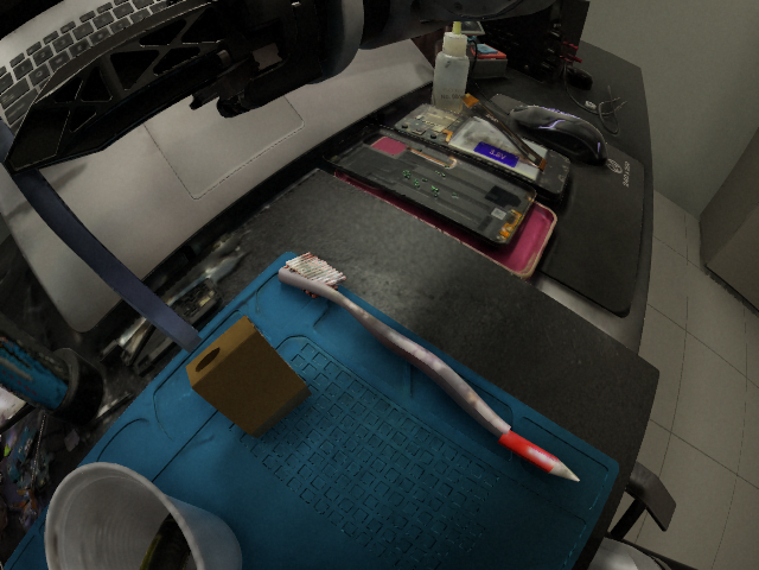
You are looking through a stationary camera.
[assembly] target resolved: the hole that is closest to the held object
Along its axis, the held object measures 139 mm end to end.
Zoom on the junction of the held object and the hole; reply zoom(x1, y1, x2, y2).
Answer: zoom(120, 280, 260, 420)
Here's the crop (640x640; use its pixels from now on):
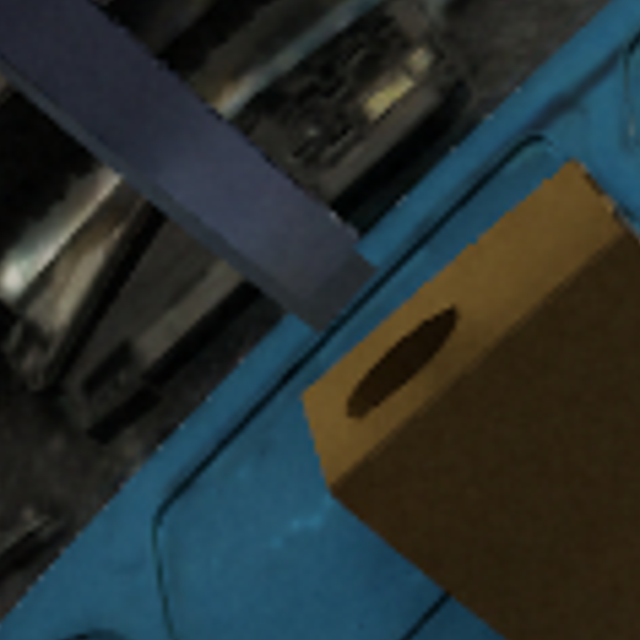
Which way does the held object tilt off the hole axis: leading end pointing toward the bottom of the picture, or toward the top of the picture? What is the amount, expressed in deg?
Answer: Up, 6°
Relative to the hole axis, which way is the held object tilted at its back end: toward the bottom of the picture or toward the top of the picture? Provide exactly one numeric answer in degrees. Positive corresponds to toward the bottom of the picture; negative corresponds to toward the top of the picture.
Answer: 6
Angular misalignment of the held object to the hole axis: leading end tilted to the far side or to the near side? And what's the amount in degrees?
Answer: Far side, 3°
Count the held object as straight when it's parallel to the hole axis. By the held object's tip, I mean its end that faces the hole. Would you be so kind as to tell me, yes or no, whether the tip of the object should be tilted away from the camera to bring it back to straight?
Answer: No
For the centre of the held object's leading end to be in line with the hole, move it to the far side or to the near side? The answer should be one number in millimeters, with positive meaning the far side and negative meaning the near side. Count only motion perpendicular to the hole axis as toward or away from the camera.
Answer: 3
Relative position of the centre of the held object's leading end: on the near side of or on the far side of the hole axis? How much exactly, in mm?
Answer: Near side, 3 mm
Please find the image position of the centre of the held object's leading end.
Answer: (347, 299)
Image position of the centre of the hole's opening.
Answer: (401, 362)
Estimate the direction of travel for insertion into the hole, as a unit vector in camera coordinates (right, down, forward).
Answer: [0.38, 0.72, 0.58]
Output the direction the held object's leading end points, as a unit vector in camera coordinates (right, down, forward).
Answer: [0.39, 0.64, 0.66]
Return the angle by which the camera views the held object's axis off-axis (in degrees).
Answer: 62°
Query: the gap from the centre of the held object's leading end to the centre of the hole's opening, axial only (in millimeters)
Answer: 9 mm
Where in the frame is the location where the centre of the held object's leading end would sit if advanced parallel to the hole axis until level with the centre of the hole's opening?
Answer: (416, 367)
